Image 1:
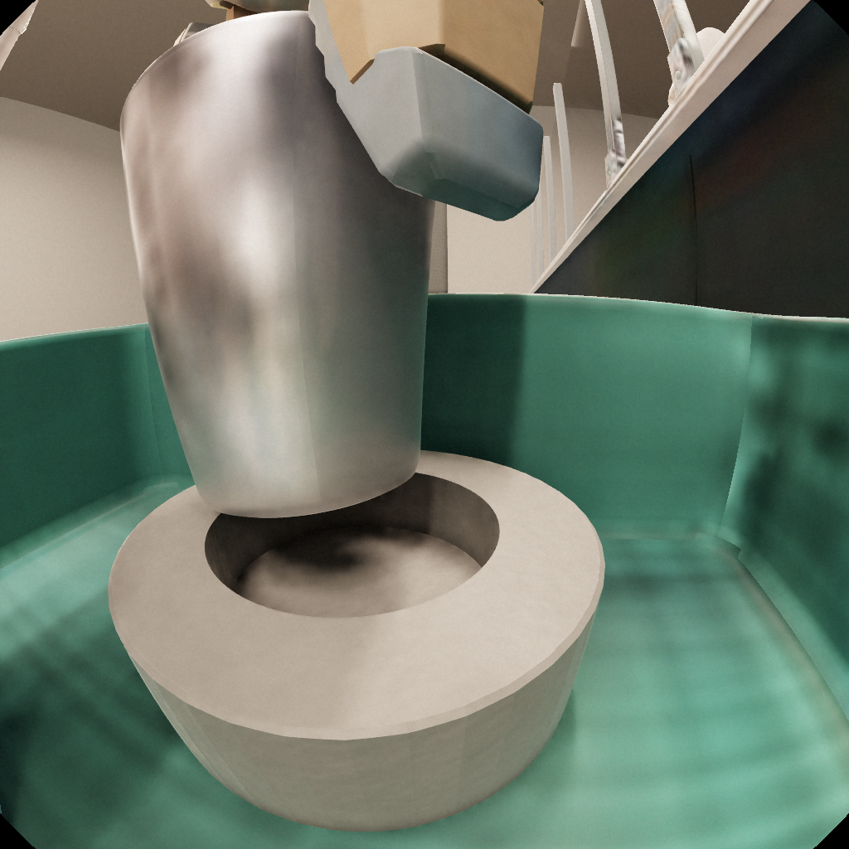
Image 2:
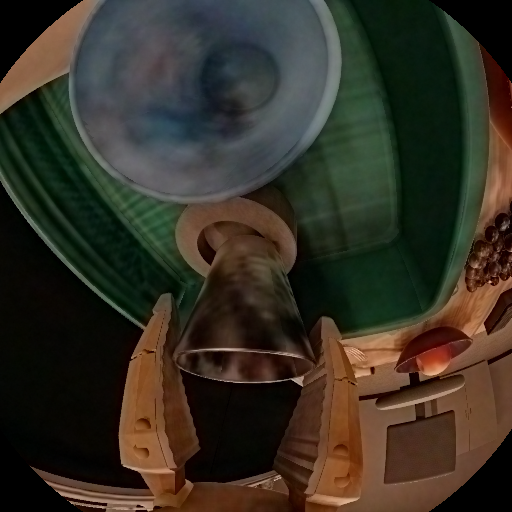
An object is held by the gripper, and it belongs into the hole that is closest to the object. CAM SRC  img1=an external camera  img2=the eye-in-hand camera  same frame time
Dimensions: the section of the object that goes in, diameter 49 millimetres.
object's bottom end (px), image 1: (310, 481)
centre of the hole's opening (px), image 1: (350, 519)
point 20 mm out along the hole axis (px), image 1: (341, 413)
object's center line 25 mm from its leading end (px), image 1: (292, 357)
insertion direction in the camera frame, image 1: [0.01, 0.97, 0.24]
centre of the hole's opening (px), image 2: (233, 251)
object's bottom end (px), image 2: (248, 257)
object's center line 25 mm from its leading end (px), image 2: (247, 287)
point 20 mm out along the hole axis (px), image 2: (226, 272)
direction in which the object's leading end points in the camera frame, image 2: [0.01, -0.72, 0.69]
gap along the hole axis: 4.3 mm
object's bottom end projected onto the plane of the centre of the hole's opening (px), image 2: (249, 253)
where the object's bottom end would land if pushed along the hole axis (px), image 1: (312, 501)
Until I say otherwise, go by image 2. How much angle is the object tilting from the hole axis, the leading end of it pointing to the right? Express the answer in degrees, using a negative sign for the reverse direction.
-7
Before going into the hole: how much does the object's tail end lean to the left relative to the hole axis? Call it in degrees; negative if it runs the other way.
-7
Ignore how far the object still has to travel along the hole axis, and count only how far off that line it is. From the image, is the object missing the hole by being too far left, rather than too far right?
No
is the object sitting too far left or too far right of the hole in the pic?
too far right
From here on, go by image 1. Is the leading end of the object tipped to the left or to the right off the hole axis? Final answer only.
right
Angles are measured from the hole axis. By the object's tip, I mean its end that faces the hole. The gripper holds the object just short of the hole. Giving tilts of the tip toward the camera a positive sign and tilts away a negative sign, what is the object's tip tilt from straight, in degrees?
+7°
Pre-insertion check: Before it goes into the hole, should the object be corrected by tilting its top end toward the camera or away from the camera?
Its top end should be tilted 7° toward the camera.
